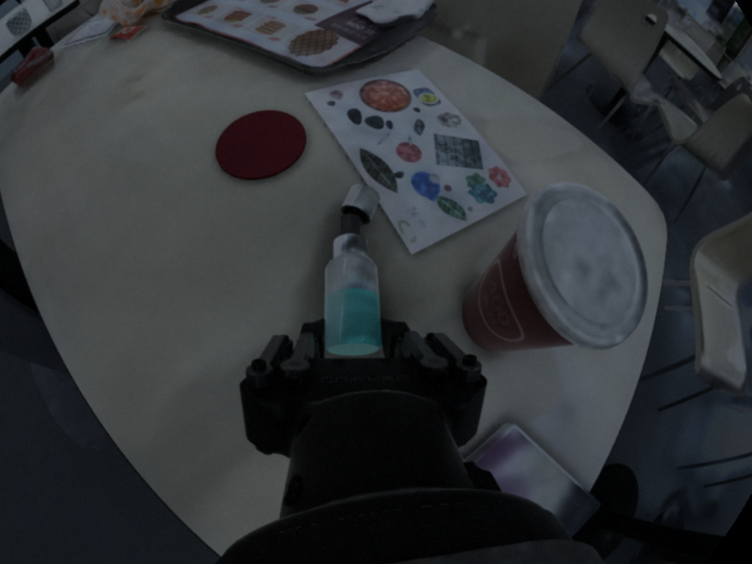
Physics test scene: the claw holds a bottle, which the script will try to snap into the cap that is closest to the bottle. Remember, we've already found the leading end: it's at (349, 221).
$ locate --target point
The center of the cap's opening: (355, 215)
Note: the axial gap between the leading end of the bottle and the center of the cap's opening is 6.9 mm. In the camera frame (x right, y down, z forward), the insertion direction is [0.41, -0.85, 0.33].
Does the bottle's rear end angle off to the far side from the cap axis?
no

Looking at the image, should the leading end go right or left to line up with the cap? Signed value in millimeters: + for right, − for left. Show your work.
Leading end at (349, 221), cap at (355, 215)
Gap along the axis ≈ 6.9 mm
Pushed straight in, it lands at (353, 214)
Its miss has a component of 2.5 px left
Scale that way ≈ 1.29 px/mm
Offset = 2.5 / 1.29 = 1.9 mm
Final answer: 1.9

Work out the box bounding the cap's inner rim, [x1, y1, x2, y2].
[342, 206, 368, 223]

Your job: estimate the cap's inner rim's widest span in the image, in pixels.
27

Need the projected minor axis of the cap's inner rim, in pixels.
13

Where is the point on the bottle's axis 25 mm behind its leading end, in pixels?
(350, 248)

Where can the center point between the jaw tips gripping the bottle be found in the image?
(351, 320)

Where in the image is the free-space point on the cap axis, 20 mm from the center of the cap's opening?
(345, 236)

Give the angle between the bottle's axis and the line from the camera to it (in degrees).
54

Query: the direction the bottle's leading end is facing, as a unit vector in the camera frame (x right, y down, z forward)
[0.00, -0.87, 0.49]

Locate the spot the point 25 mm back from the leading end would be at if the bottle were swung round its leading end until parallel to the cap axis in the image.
(336, 248)

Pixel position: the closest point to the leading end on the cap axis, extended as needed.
(351, 222)
